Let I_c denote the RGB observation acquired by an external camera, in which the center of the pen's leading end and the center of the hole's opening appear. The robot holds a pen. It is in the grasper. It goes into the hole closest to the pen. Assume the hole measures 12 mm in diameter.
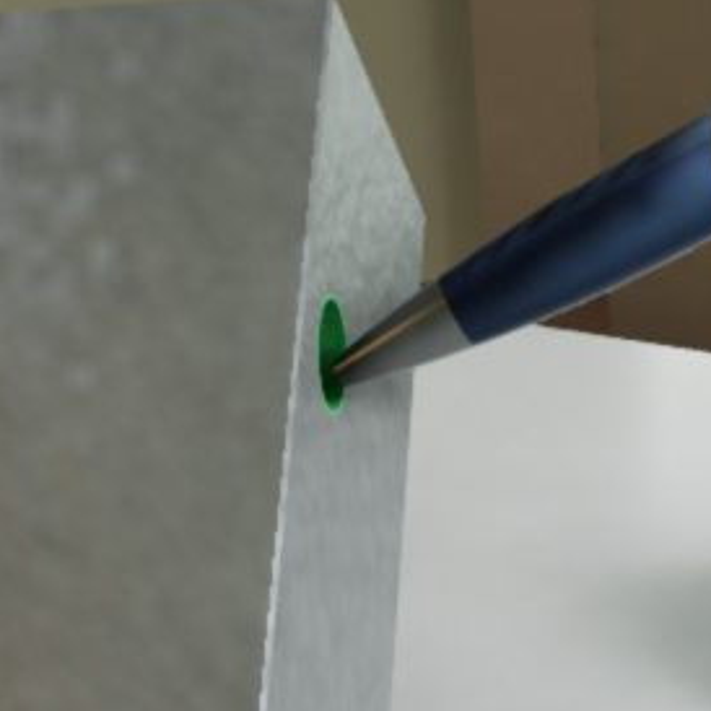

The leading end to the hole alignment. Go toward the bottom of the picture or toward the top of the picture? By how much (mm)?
2.1 mm up
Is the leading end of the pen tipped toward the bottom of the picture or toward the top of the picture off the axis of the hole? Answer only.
Down
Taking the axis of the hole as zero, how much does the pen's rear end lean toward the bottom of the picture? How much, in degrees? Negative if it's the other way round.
-26
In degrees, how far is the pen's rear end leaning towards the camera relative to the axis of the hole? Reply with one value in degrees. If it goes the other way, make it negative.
0
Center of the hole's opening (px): (332, 354)
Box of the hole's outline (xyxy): [318, 298, 346, 410]
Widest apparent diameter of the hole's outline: 111 px
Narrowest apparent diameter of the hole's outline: 27 px
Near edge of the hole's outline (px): (318, 354)
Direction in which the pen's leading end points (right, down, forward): [-0.86, 0.46, 0.23]
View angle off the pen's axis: 78°
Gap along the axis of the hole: 0.9 mm
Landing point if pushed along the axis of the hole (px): (330, 374)
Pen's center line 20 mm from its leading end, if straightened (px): (525, 370)
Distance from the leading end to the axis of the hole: 2.3 mm
